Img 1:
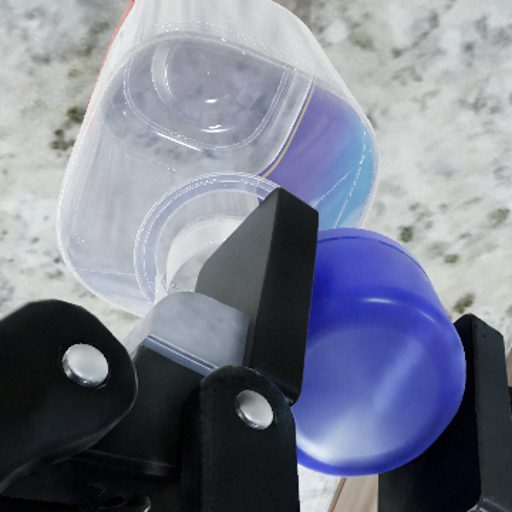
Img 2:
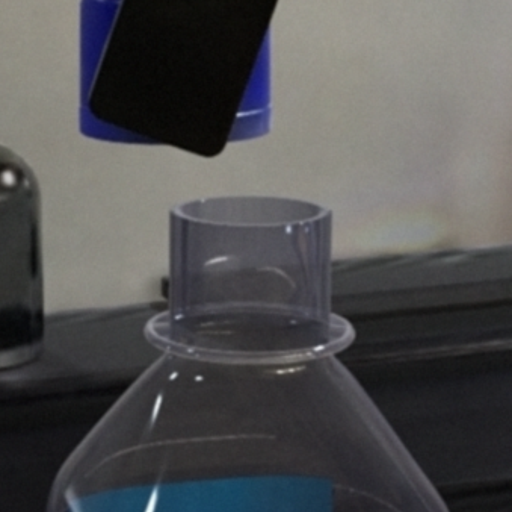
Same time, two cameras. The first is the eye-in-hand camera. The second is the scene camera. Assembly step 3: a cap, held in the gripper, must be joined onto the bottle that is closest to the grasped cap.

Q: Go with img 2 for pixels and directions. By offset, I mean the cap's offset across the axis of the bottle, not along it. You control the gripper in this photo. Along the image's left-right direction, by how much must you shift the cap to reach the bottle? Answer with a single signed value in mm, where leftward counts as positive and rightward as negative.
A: -12 mm
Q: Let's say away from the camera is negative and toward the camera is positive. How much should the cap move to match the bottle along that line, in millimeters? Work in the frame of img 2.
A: +11 mm
